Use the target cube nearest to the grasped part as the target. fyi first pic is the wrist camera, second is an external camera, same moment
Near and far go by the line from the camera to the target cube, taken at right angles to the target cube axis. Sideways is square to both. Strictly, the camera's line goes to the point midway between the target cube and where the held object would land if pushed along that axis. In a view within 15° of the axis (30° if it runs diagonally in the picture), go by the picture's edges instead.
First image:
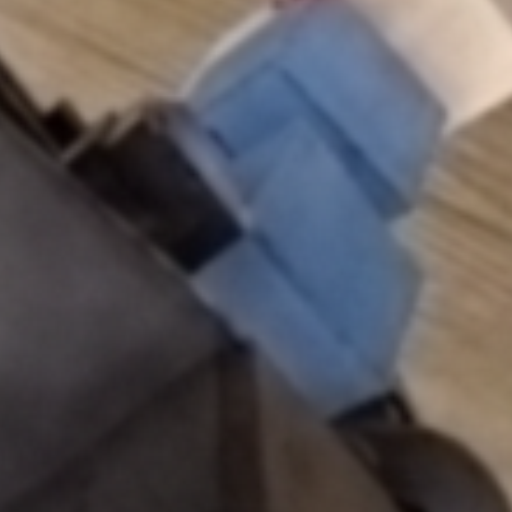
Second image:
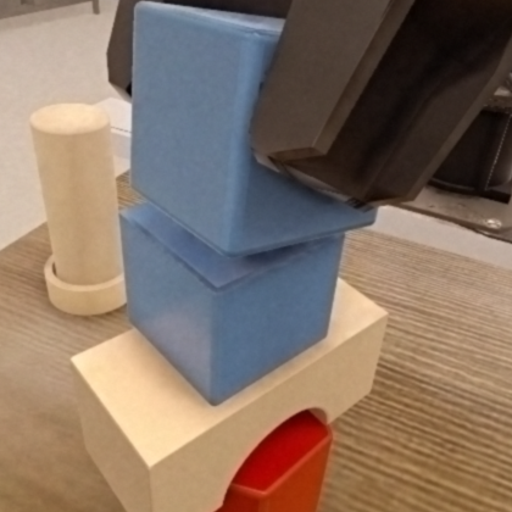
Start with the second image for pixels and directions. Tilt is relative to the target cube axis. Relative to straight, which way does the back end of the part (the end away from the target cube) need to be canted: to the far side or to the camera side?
Camera side
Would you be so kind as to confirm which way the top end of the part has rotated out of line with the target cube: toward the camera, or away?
Away
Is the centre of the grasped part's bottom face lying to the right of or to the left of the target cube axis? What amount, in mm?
Right, 3.4 mm
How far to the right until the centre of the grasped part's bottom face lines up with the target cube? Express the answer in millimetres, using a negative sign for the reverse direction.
-3.4
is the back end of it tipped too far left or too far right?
right
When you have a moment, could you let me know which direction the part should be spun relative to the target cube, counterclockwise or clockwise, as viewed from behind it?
Counterclockwise
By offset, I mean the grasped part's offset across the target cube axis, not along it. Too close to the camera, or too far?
Too close.
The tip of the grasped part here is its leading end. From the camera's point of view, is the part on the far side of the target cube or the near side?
The near side
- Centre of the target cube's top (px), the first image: [272, 183]
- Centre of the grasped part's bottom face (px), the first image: [284, 246]
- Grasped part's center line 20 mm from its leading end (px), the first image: [244, 320]
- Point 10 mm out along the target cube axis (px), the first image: [249, 224]
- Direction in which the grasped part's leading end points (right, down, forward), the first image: [0.26, -0.43, 0.86]
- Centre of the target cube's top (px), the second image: [233, 220]
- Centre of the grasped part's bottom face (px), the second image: [253, 208]
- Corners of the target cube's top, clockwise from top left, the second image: [114, 208], [246, 168], [349, 231], [214, 296]
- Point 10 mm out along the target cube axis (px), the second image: [235, 171]
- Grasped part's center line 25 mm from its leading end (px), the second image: [273, 52]
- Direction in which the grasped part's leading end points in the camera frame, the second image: [-0.16, 0.91, 0.39]
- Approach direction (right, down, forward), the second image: [-0.11, 0.83, 0.54]
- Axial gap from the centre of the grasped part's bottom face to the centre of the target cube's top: 6.4 mm
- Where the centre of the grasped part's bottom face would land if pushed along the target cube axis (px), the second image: [251, 240]
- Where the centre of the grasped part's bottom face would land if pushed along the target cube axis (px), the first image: [297, 220]
